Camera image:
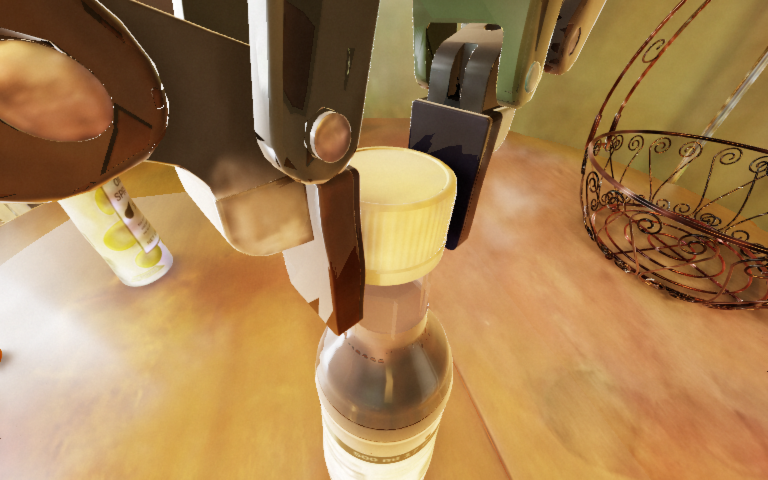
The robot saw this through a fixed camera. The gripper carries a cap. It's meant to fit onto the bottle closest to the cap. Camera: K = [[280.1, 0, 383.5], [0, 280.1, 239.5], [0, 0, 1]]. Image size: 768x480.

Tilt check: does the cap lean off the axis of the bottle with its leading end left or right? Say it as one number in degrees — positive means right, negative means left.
-0.1
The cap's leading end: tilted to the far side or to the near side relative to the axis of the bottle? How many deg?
Near side, 1.7°
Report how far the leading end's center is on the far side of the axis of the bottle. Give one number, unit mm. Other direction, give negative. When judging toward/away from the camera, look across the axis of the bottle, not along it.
4
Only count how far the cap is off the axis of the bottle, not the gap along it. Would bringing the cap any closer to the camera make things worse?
No
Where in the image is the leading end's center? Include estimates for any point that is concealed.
(382, 239)
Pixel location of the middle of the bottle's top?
(383, 262)
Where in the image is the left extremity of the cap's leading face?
(320, 237)
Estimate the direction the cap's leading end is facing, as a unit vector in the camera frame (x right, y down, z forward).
[-0.02, 0.77, 0.63]
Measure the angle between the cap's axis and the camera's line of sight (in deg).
50.9°
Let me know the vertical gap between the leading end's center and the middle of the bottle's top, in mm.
5 mm
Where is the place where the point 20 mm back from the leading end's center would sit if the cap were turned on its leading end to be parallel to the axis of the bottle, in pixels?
(383, 172)
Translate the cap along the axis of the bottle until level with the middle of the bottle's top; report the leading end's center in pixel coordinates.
(381, 252)
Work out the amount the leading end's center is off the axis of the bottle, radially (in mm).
4 mm
